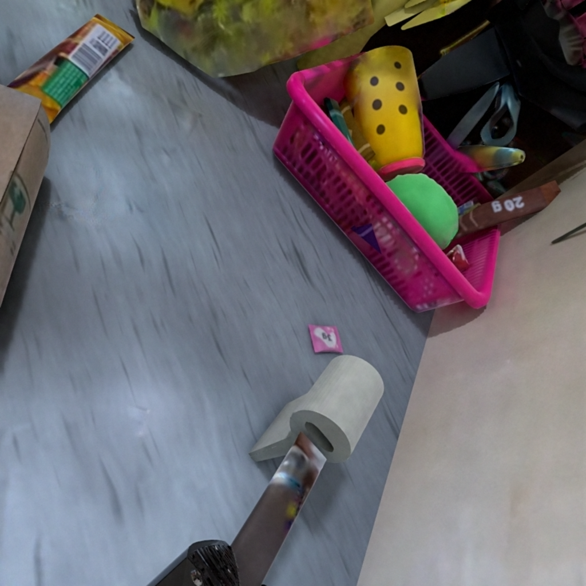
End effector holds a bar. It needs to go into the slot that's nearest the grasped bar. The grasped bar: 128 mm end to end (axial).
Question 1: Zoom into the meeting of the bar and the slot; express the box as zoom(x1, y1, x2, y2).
zoom(150, 356, 380, 586)
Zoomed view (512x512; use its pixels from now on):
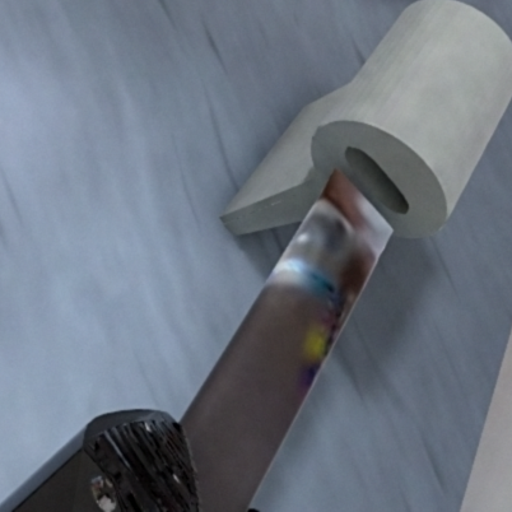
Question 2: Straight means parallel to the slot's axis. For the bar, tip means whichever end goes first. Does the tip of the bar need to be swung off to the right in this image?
Yes.
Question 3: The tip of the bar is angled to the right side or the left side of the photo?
It is angled to the left side.
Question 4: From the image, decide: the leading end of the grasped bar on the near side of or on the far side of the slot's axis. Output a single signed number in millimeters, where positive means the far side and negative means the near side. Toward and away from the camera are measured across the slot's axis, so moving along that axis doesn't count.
4.5
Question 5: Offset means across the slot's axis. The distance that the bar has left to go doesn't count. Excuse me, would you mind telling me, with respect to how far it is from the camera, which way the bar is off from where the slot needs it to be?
Too far from the camera
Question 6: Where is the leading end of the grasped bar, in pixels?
(365, 198)
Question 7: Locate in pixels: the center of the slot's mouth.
(376, 180)
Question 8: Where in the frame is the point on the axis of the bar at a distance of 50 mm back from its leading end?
(263, 376)
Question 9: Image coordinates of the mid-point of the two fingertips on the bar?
(197, 480)
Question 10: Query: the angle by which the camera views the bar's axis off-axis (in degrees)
57 degrees
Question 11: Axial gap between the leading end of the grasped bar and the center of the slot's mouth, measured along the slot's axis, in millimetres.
3.2 mm
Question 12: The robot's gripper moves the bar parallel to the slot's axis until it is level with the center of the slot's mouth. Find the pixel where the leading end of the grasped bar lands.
(370, 189)
